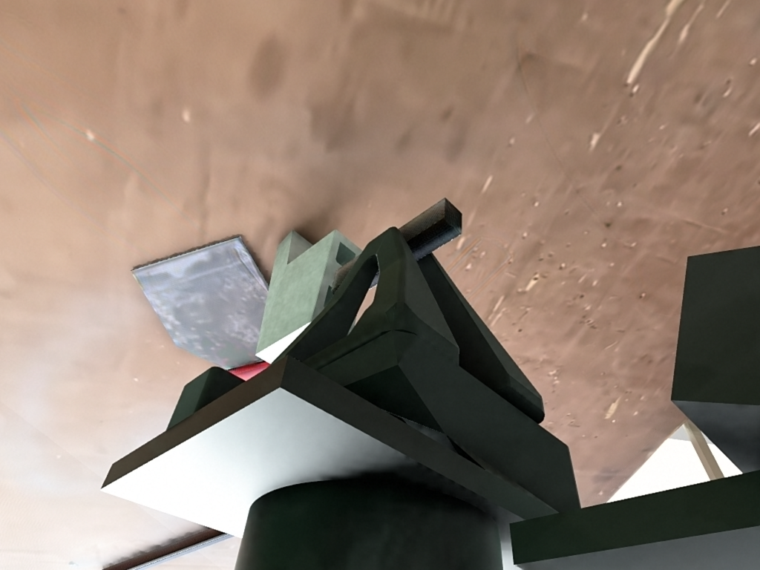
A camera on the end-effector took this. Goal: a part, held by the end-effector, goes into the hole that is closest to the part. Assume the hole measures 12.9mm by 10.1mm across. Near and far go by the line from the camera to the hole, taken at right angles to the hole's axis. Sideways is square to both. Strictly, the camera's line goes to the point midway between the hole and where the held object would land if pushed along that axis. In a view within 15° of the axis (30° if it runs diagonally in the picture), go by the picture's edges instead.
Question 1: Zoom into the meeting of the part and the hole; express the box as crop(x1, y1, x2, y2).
crop(260, 250, 360, 350)
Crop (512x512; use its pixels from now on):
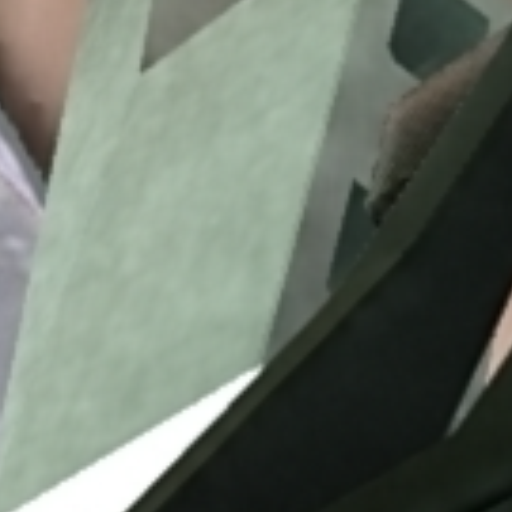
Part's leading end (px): (419, 189)
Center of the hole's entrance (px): (384, 268)
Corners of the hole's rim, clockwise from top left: (353, 178), (441, 242), (415, 359), (322, 296)
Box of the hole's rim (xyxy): [322, 178, 441, 359]
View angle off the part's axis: 50°
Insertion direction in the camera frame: [-0.70, 0.42, 0.57]
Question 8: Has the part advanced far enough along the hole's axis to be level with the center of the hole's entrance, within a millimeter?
No
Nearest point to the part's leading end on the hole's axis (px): (472, 214)
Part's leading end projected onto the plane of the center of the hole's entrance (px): (331, 245)
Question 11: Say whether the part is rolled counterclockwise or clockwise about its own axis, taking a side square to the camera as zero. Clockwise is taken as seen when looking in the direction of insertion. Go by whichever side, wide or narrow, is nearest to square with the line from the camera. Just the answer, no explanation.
Counterclockwise
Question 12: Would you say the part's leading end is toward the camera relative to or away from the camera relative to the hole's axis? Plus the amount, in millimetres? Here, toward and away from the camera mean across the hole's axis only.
Toward, 4 mm
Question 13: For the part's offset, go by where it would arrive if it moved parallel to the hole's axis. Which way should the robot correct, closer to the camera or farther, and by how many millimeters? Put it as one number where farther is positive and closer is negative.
+4 mm
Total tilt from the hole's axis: 1°
